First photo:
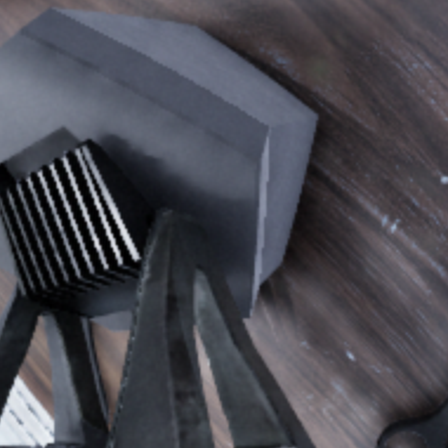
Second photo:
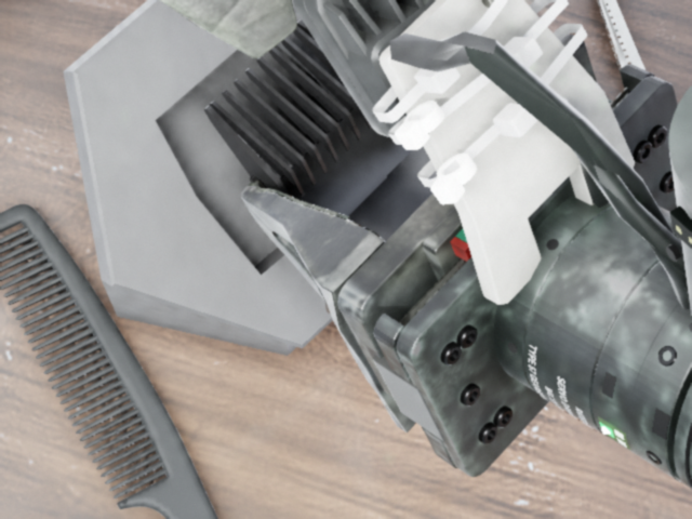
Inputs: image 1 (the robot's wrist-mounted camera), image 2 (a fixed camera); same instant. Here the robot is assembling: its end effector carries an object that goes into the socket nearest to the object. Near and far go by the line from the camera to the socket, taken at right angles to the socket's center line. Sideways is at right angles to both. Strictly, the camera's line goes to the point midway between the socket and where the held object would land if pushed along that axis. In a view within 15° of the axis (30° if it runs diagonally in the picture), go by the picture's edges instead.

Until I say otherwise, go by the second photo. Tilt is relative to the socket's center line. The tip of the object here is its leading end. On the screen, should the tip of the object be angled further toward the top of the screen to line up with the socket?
Yes
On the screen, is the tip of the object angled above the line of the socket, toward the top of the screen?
No
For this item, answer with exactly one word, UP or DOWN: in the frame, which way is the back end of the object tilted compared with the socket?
UP
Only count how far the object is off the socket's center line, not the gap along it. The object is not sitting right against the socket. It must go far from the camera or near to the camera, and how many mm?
Near to the camera, by 8.9 mm.
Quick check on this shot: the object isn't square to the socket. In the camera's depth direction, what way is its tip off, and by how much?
Toward the camera, 1.8°
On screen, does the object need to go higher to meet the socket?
No
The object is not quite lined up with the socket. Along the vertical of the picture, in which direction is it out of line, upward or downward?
Upward
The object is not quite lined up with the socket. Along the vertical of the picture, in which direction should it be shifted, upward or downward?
Downward
